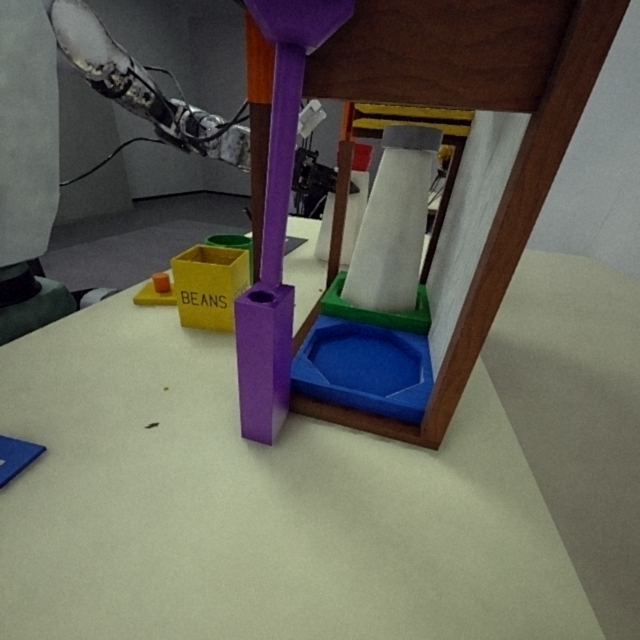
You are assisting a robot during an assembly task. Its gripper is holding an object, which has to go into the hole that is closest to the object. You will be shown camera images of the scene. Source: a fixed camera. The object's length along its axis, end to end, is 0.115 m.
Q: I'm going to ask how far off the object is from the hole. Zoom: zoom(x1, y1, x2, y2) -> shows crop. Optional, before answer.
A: zoom(200, 180, 340, 320)
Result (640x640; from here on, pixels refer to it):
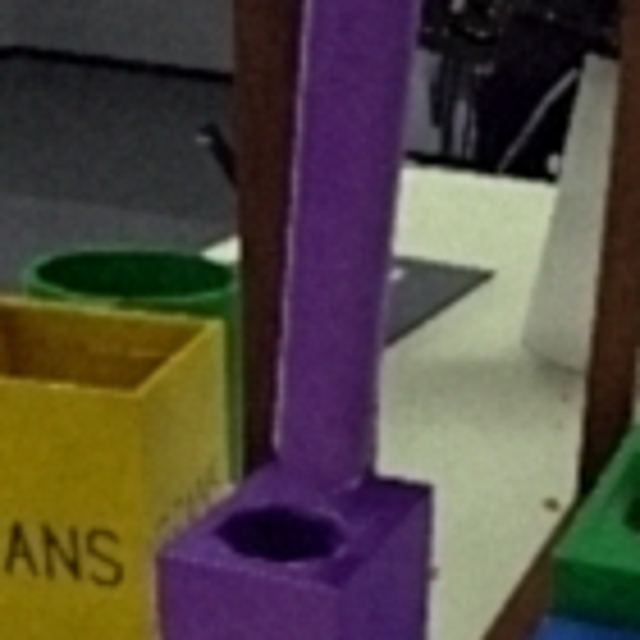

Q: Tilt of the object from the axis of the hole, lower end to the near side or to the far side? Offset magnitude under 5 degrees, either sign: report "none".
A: none

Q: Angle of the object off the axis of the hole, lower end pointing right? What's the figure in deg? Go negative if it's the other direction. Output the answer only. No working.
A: -4

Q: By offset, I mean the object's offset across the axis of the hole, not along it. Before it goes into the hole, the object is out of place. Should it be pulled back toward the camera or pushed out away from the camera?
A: Pushed out

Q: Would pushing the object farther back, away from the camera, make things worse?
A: No
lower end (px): (320, 479)
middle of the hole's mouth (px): (285, 532)
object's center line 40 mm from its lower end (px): (358, 57)
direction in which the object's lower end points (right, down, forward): [-0.17, 0.84, 0.52]
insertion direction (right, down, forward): [-0.09, 0.87, 0.48]

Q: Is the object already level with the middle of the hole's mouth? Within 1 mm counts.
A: no
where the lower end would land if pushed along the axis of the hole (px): (320, 544)
